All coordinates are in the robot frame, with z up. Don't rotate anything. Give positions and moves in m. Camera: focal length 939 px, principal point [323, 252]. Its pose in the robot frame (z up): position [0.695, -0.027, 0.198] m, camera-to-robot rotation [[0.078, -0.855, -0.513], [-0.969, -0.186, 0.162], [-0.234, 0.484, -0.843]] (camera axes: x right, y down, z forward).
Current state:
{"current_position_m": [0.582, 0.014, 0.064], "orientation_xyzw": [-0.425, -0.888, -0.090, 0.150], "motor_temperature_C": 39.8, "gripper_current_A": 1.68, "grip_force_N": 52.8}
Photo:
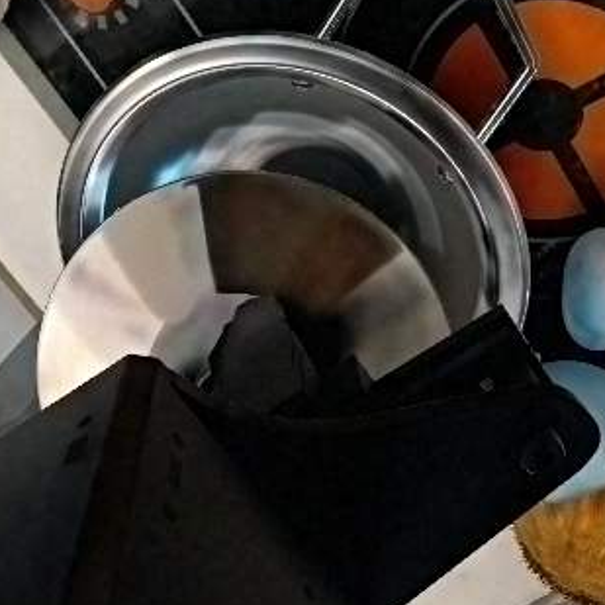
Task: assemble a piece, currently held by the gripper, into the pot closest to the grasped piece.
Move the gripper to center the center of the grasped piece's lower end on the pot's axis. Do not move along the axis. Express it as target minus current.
[0.011, 0.000, 0.000]

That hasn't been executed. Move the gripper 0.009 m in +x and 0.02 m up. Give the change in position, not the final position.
[0.009, 0.000, 0.020]
